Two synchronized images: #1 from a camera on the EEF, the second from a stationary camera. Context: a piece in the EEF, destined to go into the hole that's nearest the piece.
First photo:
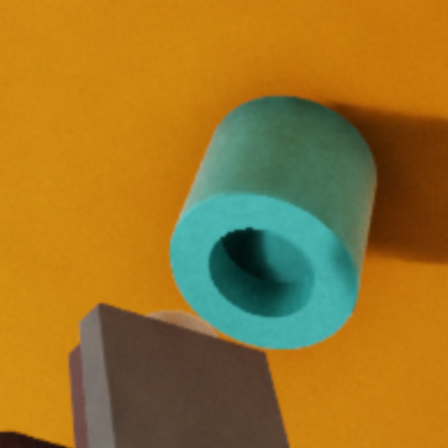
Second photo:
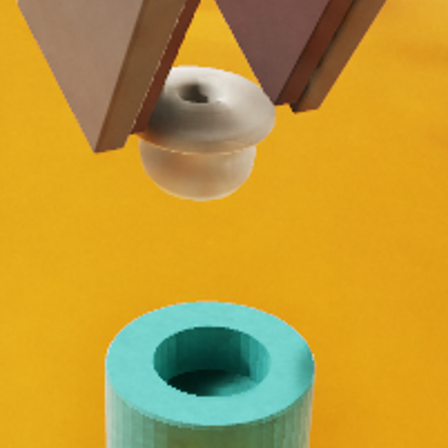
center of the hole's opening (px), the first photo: (261, 273)
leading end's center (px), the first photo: (180, 346)
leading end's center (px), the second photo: (197, 178)
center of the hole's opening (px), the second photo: (212, 360)
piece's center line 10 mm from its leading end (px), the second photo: (198, 103)
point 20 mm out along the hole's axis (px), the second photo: (217, 226)
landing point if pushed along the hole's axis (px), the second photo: (193, 322)
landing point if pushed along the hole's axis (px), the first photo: (222, 228)

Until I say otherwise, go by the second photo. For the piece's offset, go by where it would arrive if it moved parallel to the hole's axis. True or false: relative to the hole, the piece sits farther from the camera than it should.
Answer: True

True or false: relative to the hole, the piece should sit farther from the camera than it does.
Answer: False

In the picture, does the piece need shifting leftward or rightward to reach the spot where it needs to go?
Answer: It needs shifting rightward.

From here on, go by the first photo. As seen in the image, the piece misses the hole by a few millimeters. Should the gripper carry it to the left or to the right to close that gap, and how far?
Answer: To the right, 6.5 mm

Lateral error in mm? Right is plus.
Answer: -6.5 mm

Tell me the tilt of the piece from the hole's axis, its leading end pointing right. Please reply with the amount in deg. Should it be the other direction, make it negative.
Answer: 1

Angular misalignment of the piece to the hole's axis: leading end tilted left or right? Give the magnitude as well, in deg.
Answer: right, 1 degree
